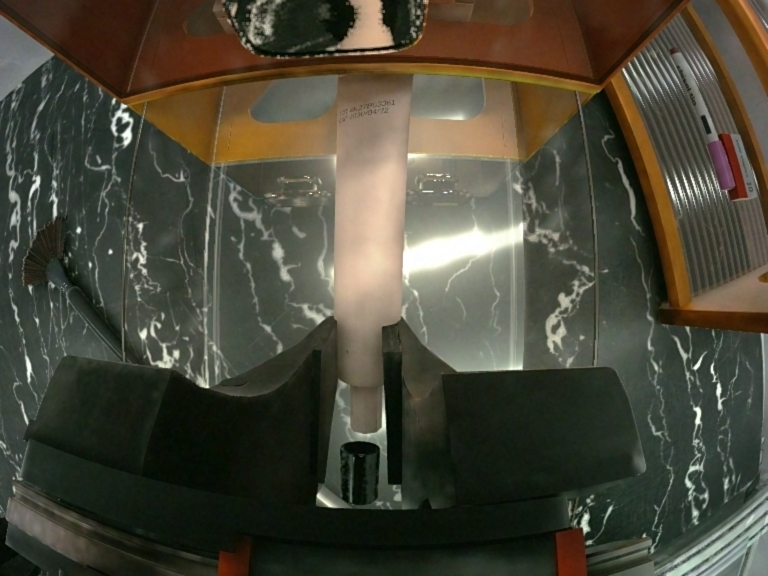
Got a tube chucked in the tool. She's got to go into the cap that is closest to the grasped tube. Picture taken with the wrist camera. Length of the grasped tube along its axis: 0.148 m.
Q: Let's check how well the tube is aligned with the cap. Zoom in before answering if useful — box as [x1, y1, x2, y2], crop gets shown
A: [270, 310, 440, 480]
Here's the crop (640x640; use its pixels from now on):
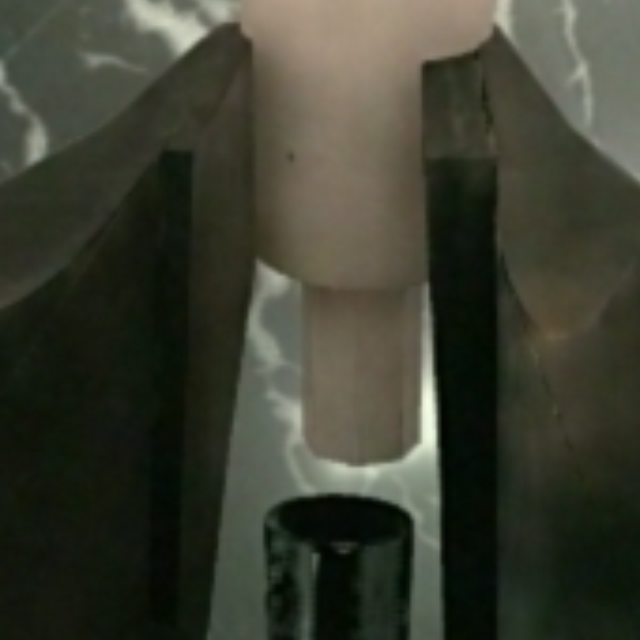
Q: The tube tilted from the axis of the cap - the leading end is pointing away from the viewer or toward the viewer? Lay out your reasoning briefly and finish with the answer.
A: If it were straight, the tube would be seen about 71° from end-on
It's seen about 62° from end-on
Its tail end leans 71 - 62 = 9° toward the viewer, so its leading end points away from the viewer
=> Away
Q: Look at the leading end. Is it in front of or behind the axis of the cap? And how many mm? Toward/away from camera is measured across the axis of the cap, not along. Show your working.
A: Leading end at x=361, y=440, cap at x=339, y=518
Gap along the axis ≈ 10.6 mm
Pushed straight in, it lands at x=359, y=526
Its miss has a component of 6.5 px toward the viewer
Scale that way ≈ 3.22 px/mm
Offset = 6.5 / 3.22 = 2.0 mm
=> In front, 2.0 mm
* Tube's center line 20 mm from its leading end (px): x=362, y=275
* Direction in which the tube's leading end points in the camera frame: [-0.02, 0.99, 0.11]
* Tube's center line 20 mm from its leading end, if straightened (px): x=365, y=267
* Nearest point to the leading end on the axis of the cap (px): x=341, y=433
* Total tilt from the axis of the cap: 9°
